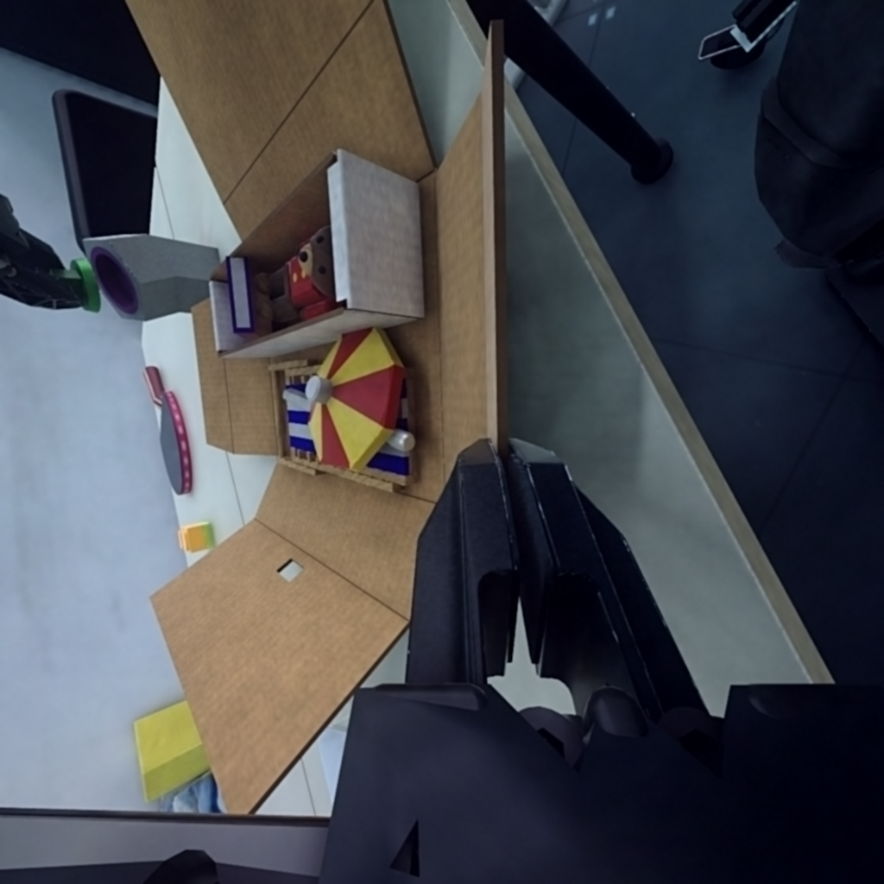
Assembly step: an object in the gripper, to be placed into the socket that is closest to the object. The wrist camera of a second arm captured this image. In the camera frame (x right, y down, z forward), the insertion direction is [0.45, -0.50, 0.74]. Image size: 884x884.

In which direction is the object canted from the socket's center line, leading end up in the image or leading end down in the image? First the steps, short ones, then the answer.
Leading end at [91, 286]
10 mm back along its center line: [74, 285]
If it were straight, that would be at [77, 288]
The difference has a component of 3.9 px up in the image
At about 1.53 px/mm, that's 3.9 / 1.53 = 2.5 mm
Its tail end leans asin(2.5 / 10) = 14° that way, so its leading end points down in the image
Answer: Down

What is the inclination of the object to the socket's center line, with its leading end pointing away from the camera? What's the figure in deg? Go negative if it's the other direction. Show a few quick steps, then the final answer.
Leading end at [91, 286]
10 mm back along its center line: [74, 285]
If it were straight, that would be at [77, 288]
The difference has a component of 0.7 px away from the camera
At about 0.56 px/mm, that's 0.7 / 0.56 = 1.2 mm
Its tail end leans asin(1.2 / 10) = 7° that way, so its leading end points towards the camera
Answer: -7

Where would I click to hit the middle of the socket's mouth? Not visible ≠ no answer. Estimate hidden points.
[114, 281]

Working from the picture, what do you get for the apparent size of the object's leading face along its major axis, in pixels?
57 px

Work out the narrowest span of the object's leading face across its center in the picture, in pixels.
15 px

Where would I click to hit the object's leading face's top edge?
[83, 258]

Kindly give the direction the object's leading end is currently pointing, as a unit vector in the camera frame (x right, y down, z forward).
[0.59, -0.25, 0.77]

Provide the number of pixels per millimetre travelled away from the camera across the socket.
0.6

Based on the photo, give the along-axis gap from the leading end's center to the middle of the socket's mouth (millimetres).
16.7 mm

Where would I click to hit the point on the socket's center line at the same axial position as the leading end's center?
[92, 286]

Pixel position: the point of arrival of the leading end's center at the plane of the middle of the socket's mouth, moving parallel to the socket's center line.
[113, 282]
